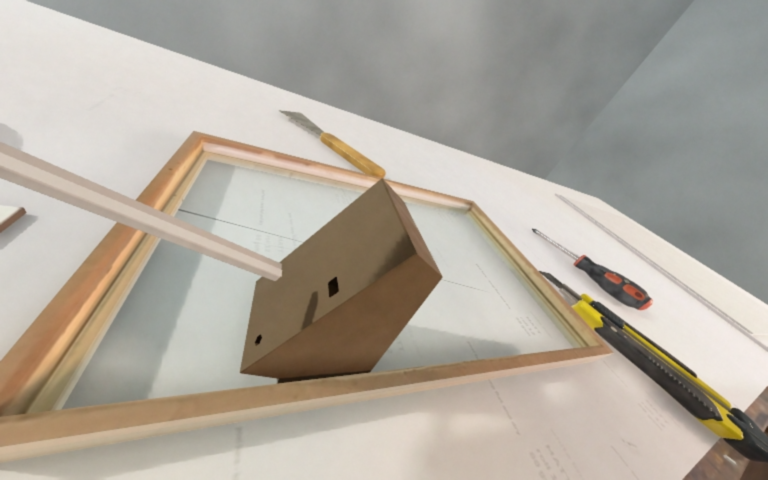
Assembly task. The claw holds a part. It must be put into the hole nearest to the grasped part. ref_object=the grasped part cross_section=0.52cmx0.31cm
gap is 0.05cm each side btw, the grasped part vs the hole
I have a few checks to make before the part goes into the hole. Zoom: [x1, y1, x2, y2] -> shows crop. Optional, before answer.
[220, 170, 390, 340]
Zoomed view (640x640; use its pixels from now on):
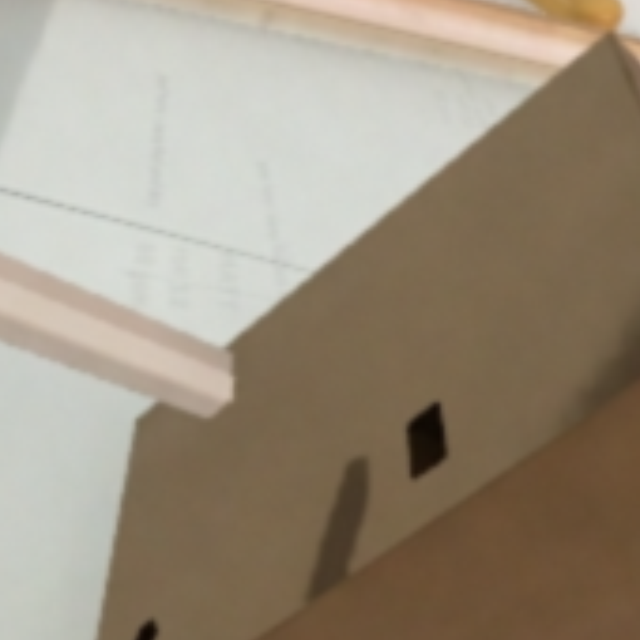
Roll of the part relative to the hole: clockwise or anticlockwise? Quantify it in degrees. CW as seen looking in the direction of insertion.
Clockwise, 3°
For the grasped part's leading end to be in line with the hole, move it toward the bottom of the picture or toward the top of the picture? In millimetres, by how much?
Up, 3.2 mm
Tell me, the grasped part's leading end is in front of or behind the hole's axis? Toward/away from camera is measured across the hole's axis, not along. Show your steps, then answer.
Leading end at (222, 386), hole at (426, 439)
Gap along the axis ≈ 14.4 mm
Pushed straight in, it lands at (360, 450)
Its miss has a component of 53.0 px away from the viewer
Scale that way ≈ 6.57 px/mm
Offset = 53.0 / 6.57 = 8.1 mm
Answer: Behind
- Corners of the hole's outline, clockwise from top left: (406, 423), (440, 398), (447, 457), (411, 483)
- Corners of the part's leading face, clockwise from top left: (214, 370), (237, 351), (231, 402), (207, 422)
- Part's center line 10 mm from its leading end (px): (99, 336)
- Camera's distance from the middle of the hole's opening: 8.2 cm
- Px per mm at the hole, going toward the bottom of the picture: 12.2
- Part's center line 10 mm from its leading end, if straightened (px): (104, 331)
